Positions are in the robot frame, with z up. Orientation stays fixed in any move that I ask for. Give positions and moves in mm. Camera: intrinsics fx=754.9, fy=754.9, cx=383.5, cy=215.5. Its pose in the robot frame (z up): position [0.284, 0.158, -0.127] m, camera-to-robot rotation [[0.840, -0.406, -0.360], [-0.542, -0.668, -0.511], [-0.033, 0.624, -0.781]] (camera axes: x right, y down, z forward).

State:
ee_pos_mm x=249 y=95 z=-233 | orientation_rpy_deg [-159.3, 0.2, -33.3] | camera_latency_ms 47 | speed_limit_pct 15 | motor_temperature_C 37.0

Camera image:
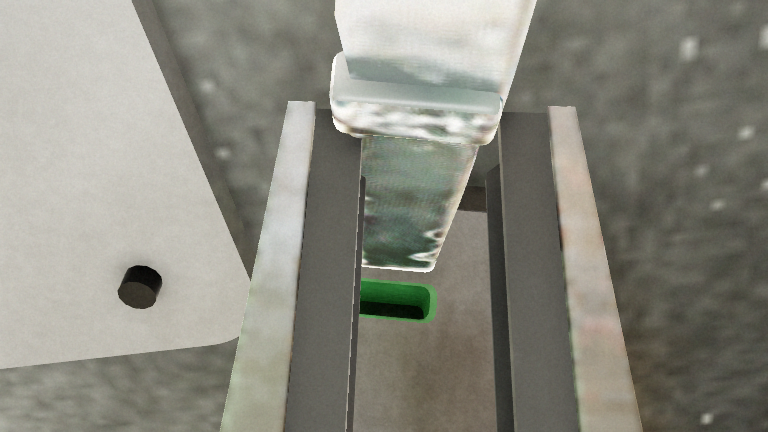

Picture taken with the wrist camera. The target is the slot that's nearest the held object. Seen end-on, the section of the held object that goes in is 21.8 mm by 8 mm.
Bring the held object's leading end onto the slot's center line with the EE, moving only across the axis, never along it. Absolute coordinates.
x=246 y=92 z=-227
